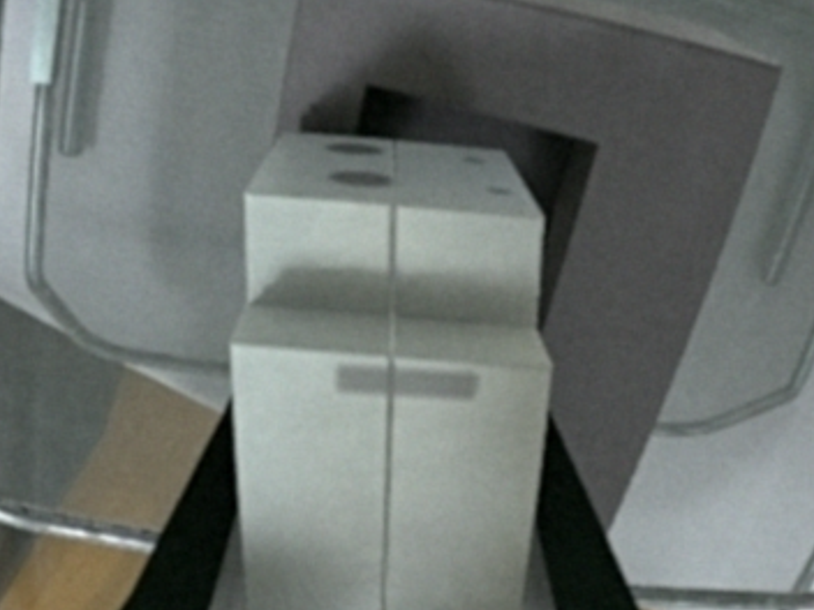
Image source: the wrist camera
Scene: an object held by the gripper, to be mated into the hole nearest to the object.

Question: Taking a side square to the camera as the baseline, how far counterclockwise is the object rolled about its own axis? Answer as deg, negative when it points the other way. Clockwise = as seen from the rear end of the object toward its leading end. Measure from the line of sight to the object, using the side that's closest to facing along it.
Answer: -1
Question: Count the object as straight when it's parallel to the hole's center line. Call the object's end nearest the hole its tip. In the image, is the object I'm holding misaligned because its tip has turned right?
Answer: Yes
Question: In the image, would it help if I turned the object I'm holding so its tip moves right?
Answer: No
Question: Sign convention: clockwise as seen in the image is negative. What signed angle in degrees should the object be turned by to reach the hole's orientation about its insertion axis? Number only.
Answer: -10
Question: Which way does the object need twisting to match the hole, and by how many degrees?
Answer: Clockwise, 10°
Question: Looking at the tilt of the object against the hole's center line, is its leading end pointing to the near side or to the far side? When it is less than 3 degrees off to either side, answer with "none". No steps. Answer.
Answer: Far side
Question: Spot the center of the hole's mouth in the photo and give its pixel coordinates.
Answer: x=433, y=322
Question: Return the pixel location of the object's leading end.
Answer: x=388, y=345
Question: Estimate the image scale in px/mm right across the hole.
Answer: 6.0
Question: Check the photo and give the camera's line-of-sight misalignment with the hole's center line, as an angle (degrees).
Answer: 30
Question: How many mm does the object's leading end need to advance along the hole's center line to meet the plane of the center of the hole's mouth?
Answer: 6.7 mm
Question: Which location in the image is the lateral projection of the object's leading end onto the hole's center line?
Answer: x=438, y=343
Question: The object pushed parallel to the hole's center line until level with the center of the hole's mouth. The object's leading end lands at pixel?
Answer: x=386, y=324
